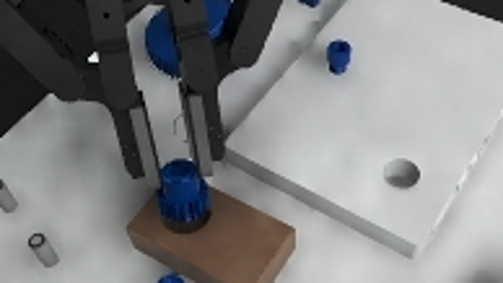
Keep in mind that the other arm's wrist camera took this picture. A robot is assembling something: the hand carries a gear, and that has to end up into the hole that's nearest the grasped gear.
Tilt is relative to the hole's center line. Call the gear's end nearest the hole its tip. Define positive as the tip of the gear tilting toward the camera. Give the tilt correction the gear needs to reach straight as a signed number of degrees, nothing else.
-13
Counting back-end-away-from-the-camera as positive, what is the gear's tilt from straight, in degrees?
13 degrees
